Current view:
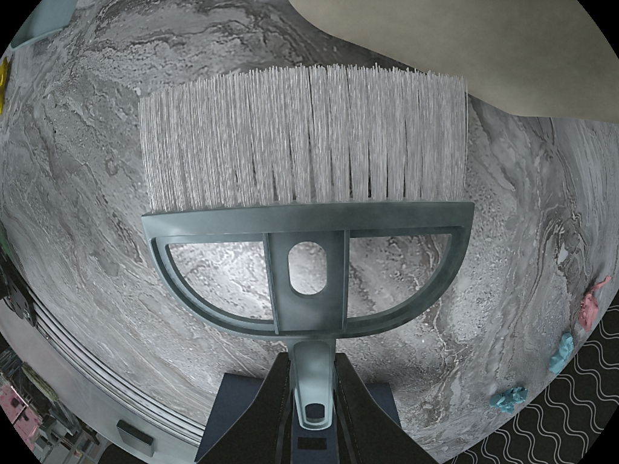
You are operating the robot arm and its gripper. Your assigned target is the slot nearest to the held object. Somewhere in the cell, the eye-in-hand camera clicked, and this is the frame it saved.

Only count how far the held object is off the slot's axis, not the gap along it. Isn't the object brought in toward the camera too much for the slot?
Yes

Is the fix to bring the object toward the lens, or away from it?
Away from the lens, 1.9 mm.

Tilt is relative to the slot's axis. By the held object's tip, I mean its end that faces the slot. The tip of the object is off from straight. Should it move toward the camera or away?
toward

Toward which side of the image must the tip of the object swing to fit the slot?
Left

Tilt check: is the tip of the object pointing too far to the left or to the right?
right

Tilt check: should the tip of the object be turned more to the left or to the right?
left
